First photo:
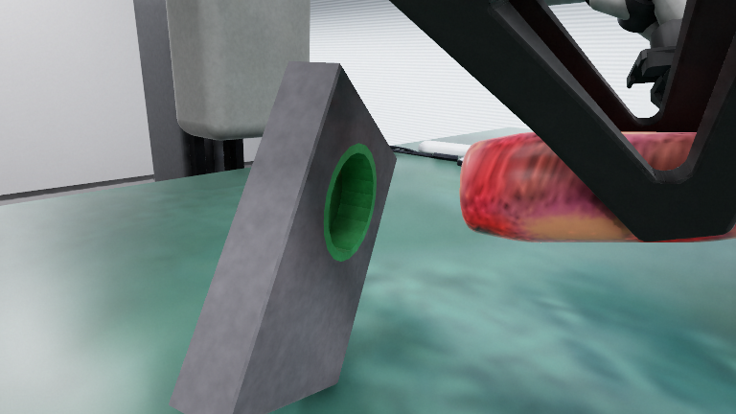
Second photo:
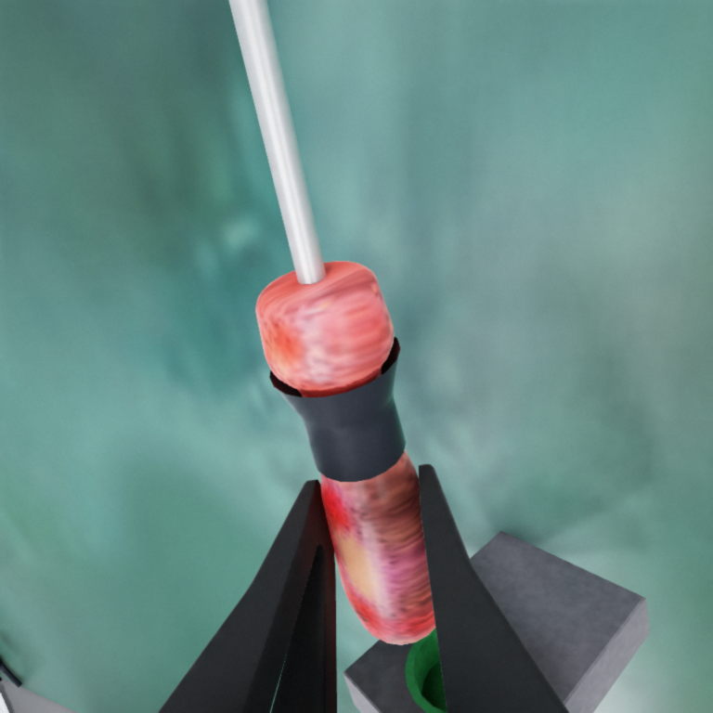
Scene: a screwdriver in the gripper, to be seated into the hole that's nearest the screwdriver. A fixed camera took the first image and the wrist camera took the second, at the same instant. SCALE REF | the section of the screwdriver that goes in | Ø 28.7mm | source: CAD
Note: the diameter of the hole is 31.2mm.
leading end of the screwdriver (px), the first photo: x=469, y=187
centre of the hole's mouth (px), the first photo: x=353, y=203
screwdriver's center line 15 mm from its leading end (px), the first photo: x=524, y=187
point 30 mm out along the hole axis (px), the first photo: x=449, y=221
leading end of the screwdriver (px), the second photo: x=402, y=604
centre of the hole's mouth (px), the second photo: x=460, y=665
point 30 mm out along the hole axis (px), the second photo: x=441, y=593
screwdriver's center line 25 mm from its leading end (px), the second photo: x=387, y=549
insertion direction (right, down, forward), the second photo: [0.26, 0.92, 0.29]
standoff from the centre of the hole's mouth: 33.1 mm
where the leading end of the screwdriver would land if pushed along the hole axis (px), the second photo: x=426, y=684
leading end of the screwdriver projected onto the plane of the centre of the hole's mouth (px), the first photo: x=367, y=171

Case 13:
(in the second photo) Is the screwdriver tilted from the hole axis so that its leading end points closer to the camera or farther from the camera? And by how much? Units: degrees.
12 degrees farther

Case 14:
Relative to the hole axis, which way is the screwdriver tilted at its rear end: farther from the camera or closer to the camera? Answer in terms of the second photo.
closer

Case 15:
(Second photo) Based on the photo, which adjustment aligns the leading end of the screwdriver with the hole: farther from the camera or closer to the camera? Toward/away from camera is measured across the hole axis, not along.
farther

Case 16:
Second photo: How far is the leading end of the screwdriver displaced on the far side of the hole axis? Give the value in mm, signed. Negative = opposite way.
-3.1

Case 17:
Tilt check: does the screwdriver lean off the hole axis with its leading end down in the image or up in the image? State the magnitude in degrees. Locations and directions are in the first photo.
8 degrees down

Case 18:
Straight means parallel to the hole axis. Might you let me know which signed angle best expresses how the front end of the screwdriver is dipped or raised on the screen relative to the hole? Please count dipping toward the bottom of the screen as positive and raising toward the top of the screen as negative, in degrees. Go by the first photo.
+8°
